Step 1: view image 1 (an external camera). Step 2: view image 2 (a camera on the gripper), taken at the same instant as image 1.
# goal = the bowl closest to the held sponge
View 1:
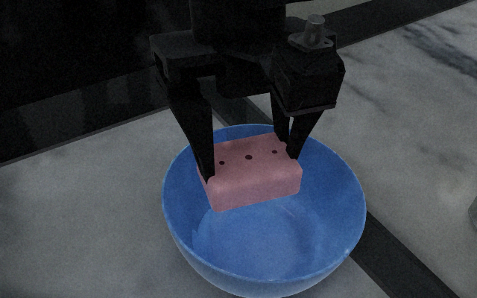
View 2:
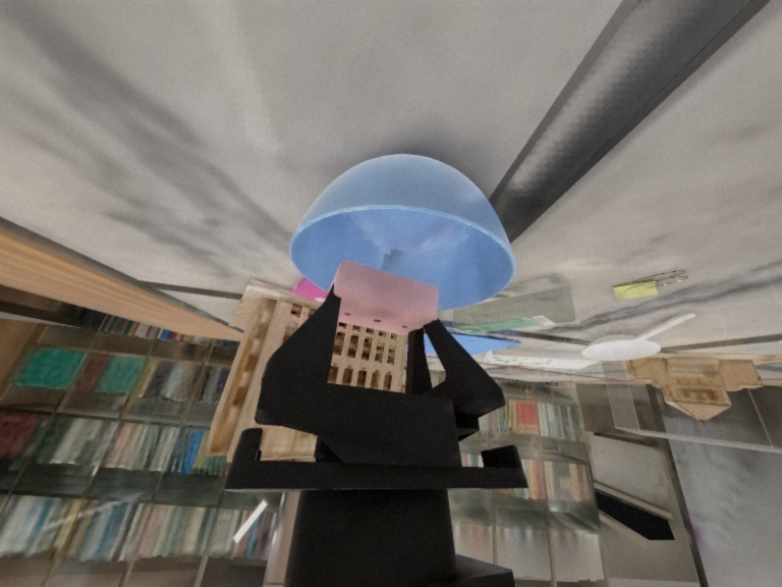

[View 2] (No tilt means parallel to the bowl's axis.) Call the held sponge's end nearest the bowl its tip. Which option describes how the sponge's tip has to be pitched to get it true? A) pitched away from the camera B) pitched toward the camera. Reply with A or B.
B

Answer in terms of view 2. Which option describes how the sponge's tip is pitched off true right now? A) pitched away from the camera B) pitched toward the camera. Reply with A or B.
A

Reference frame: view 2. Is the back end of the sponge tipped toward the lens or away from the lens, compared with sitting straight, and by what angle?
Toward the lens, 4°

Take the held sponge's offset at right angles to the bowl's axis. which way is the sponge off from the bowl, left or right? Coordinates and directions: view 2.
left

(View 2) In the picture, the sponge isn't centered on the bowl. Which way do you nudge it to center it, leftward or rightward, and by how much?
Rightward, 11.1 mm

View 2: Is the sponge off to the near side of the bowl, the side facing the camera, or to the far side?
near

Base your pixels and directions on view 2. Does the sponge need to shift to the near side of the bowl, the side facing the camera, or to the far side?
far

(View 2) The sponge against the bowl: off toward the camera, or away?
toward the camera
